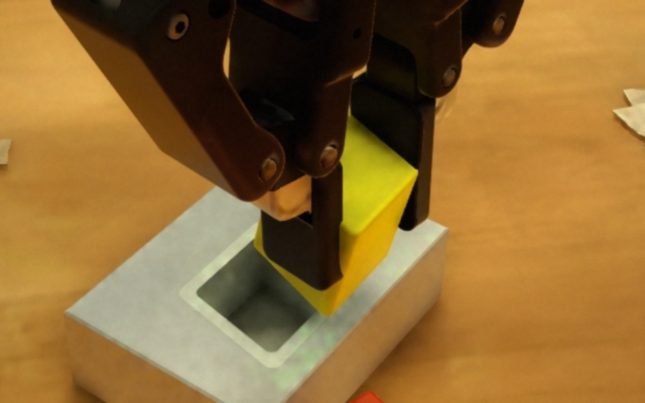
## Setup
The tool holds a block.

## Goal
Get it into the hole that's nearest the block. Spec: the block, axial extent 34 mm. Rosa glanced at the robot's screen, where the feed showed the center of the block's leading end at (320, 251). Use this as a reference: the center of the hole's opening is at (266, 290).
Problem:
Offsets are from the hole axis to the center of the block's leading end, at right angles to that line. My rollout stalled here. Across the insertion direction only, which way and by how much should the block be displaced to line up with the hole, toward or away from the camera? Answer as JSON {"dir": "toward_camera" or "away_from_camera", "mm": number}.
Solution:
{"dir": "toward_camera", "mm": 4}
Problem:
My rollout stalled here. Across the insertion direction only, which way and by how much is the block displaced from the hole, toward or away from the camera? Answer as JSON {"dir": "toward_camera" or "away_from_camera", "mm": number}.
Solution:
{"dir": "away_from_camera", "mm": 4}
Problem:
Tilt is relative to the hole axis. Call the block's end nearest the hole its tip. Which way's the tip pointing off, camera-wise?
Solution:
Away from the camera.
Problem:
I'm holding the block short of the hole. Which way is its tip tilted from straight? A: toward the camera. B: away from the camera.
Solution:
B
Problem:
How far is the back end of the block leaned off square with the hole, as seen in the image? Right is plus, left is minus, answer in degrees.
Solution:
9°
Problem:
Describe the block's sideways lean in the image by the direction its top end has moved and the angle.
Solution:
Right, 9°
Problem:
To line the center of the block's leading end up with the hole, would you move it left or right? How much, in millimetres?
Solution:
14 mm left
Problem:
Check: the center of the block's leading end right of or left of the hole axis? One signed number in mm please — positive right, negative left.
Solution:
14
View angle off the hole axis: 45°
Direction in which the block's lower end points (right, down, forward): [-0.18, 0.63, 0.75]
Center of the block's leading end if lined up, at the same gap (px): (266, 261)
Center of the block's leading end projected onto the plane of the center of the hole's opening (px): (319, 280)
